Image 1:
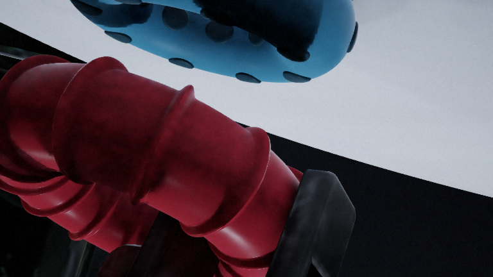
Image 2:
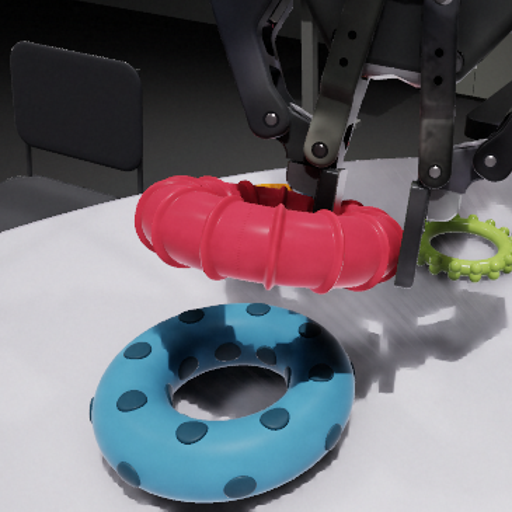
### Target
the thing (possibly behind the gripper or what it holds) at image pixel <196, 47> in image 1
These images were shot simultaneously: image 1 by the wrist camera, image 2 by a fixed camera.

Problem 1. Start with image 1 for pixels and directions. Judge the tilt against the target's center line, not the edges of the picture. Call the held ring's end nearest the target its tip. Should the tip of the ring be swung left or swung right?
It should be swung left.
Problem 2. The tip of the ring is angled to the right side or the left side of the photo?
It is angled to the right side.
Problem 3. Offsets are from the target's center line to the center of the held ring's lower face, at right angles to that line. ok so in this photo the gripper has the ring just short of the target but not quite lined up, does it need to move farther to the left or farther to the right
farther to the left
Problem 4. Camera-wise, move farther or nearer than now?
Farther
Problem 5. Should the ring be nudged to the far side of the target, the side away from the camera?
Yes
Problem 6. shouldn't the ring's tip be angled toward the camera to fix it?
yes
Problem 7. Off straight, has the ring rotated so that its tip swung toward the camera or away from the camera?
Away from the camera
